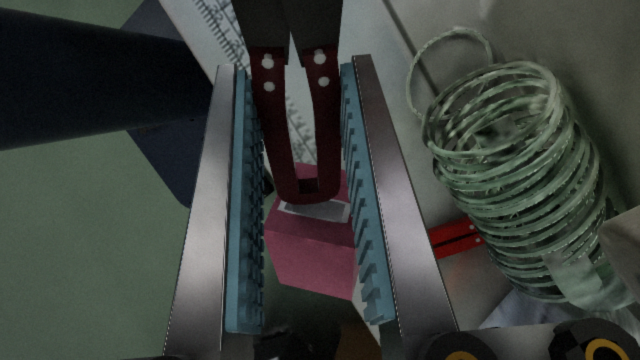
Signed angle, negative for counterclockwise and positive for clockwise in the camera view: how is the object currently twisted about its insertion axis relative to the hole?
-20°
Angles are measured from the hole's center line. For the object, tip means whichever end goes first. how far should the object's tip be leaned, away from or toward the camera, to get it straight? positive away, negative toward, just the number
-6°
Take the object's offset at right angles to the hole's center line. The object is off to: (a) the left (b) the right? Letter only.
a
